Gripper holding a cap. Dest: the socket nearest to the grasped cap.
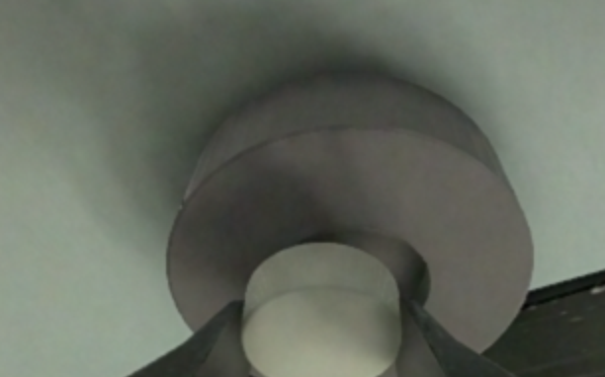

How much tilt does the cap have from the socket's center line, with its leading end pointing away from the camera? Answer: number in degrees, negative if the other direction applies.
0

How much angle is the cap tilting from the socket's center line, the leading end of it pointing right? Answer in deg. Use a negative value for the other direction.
0

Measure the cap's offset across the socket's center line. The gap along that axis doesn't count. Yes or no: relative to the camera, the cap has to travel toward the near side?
No

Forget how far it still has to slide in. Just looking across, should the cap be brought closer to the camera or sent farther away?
farther away

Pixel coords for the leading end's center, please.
x=323, y=300

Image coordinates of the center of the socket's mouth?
x=352, y=289

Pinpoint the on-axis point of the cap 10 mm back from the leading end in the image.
x=322, y=327

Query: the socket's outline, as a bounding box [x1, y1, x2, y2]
[272, 226, 430, 340]

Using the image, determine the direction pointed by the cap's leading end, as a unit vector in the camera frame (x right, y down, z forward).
[-0.04, -0.61, 0.79]

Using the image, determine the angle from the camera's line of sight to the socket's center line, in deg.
44

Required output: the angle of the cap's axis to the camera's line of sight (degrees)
46

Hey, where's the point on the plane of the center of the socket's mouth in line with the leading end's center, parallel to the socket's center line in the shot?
x=323, y=283
